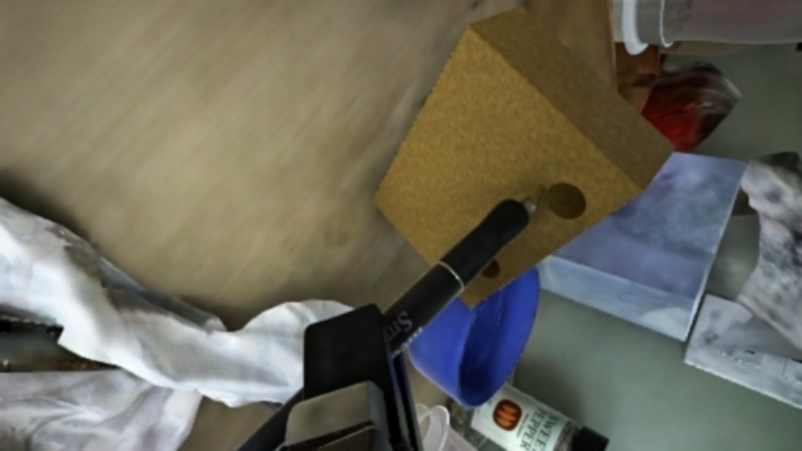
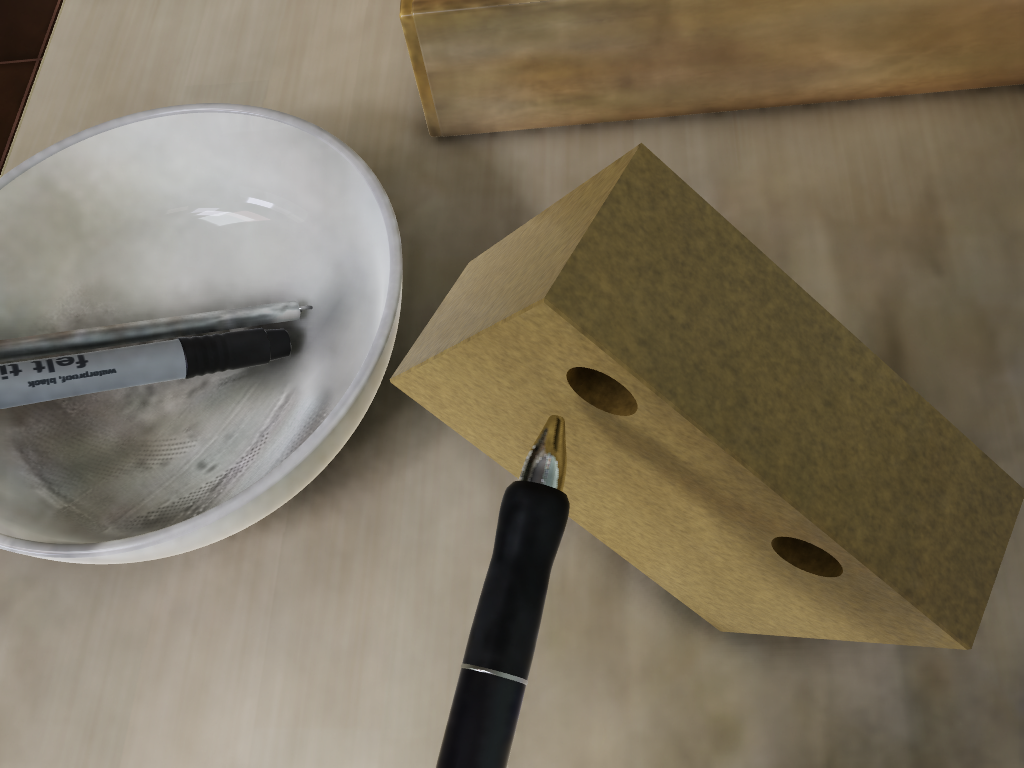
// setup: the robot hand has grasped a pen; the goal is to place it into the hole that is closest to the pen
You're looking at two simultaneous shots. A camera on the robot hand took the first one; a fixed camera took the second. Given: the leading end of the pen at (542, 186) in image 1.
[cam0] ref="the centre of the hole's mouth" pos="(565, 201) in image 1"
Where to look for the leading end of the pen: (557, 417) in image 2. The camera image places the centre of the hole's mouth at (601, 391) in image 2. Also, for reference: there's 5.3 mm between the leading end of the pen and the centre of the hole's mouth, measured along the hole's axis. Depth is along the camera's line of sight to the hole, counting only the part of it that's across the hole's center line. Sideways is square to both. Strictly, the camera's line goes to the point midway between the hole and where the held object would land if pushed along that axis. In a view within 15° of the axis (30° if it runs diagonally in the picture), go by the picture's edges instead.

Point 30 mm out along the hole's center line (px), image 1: (522, 245)
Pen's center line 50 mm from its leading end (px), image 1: (440, 284)
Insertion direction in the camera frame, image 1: [0.66, -0.48, 0.58]
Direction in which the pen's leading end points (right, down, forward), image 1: [0.72, -0.61, 0.34]
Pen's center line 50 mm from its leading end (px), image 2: (489, 695)
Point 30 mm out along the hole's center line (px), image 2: (520, 534)
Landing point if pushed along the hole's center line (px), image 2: (570, 394)
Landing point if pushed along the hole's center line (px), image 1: (549, 180)
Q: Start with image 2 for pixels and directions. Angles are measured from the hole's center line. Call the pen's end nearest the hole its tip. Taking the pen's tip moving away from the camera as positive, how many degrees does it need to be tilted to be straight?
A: 5°
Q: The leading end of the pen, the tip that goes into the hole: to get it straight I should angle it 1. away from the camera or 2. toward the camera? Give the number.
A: 1
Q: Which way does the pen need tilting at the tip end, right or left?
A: Right
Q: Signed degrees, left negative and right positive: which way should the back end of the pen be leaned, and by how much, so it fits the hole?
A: -16°
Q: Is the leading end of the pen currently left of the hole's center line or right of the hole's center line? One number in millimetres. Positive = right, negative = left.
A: -4.6
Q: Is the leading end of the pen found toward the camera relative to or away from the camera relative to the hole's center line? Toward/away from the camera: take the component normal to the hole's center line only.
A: Away
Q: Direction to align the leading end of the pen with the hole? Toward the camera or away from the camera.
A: Toward
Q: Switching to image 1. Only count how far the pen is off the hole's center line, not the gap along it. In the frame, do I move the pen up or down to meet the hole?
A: down
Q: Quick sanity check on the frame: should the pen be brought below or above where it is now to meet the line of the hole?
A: Below
